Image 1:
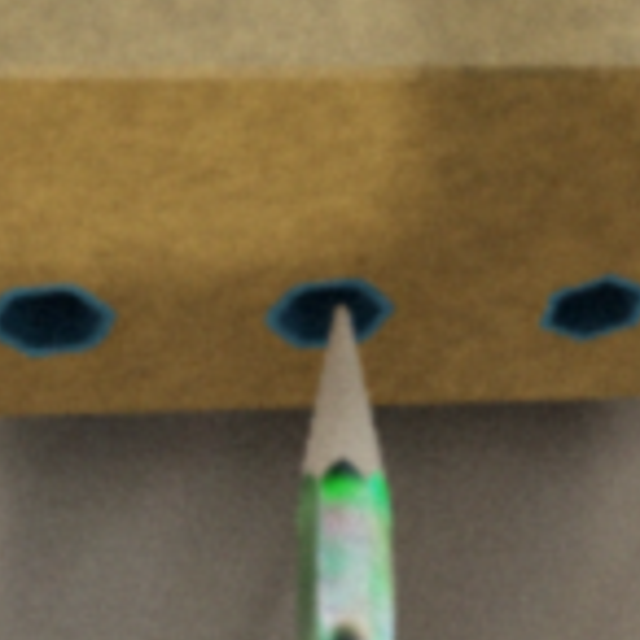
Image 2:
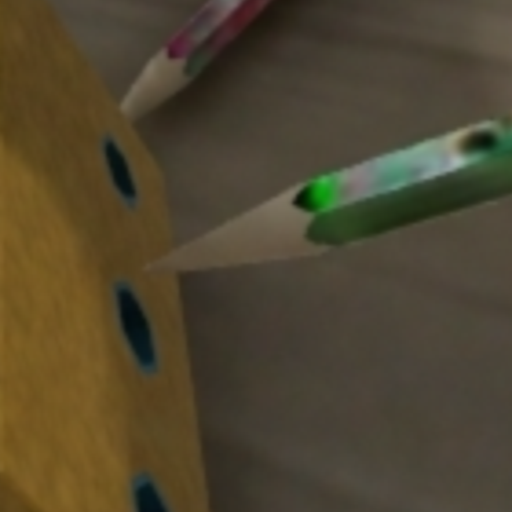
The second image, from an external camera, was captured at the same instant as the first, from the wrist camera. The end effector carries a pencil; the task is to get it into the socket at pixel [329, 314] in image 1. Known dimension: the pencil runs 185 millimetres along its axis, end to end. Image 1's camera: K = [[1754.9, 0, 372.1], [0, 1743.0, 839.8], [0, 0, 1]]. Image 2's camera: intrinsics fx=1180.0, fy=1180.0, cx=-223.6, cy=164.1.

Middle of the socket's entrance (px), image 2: [136, 327]
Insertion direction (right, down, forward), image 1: [-0.11, -0.96, 0.26]
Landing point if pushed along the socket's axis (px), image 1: [334, 255]
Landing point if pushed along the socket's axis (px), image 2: [100, 285]
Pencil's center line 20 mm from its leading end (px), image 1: [343, 504]
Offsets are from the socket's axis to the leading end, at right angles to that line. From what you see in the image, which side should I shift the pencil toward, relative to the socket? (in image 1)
The left
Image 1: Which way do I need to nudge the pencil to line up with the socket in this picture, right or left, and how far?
Left, 1.0 mm
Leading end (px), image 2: [146, 271]
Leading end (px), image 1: [341, 309]
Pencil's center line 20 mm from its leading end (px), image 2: [329, 213]
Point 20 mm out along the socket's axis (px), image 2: [314, 276]
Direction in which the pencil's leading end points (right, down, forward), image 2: [-0.70, 0.34, 0.63]
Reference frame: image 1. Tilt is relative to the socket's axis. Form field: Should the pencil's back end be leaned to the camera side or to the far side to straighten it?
The back end should be leaned 9° to the far side.
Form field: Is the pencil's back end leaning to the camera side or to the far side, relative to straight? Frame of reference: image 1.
The back end leans 9° to the camera side.
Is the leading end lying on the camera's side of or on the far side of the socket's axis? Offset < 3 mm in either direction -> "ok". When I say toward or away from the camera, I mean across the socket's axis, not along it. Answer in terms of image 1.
Camera's side
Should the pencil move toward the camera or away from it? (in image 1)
away
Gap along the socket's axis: 5.3 mm
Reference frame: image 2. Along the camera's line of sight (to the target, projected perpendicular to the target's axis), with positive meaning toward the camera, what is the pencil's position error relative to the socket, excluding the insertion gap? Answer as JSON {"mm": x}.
{"mm": 7.5}
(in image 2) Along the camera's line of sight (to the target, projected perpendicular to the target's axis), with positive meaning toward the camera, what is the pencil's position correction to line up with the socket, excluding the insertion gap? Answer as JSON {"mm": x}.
{"mm": -7.5}
